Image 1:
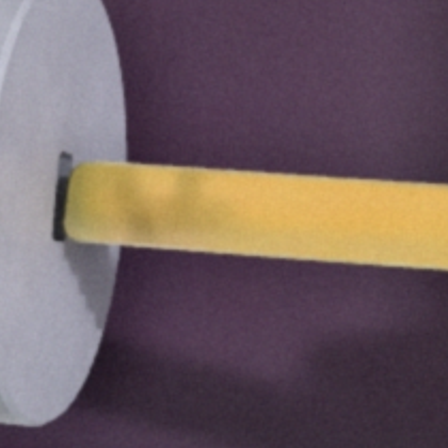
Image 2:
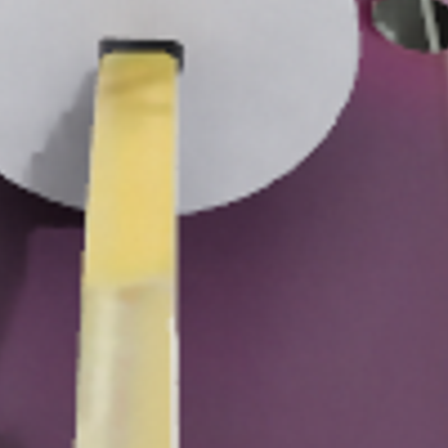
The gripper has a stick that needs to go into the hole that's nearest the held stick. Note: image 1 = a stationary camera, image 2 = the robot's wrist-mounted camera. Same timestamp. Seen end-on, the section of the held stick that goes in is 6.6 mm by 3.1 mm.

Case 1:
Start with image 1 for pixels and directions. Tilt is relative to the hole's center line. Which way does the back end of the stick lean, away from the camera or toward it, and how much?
Toward the camera, 7 degrees.
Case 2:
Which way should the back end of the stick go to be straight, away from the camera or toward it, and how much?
Away from the camera, 7 degrees.
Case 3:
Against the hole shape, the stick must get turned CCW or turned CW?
CW
